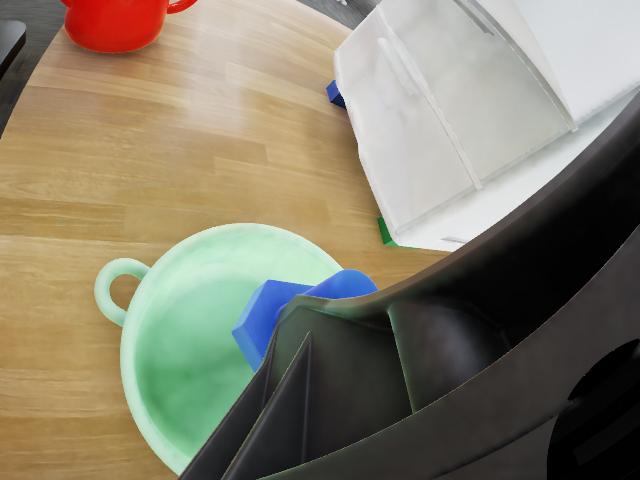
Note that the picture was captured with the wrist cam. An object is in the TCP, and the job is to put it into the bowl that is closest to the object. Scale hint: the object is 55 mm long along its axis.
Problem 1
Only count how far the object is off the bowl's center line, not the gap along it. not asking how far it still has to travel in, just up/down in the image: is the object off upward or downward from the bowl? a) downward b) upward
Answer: b
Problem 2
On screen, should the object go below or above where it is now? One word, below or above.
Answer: below
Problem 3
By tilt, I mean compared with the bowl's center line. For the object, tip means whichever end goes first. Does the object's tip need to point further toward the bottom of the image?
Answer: No
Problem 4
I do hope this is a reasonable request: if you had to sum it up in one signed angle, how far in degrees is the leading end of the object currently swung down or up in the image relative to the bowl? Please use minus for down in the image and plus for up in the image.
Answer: -4°
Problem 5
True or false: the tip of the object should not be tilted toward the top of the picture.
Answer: False
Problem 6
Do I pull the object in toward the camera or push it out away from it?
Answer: Push it out away from the camera, 5 mm.
